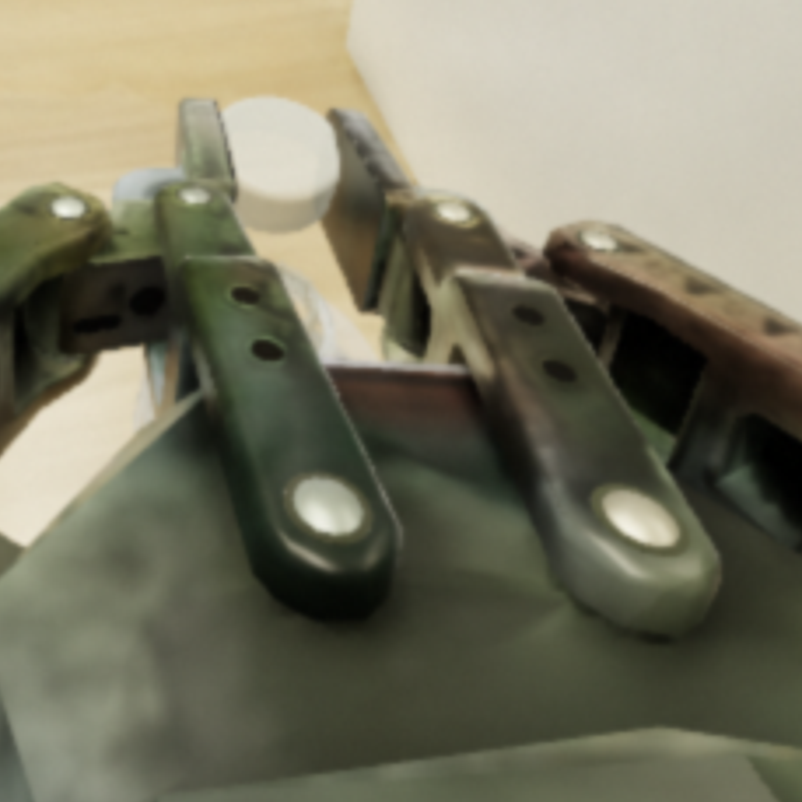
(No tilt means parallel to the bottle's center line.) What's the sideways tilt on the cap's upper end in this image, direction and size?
Right, 6°
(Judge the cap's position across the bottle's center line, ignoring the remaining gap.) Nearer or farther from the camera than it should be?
farther
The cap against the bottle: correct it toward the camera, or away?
toward the camera
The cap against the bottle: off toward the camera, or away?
away
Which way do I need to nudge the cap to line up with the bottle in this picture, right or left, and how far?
Right, 3.8 mm
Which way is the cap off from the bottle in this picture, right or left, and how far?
Left, 3.8 mm
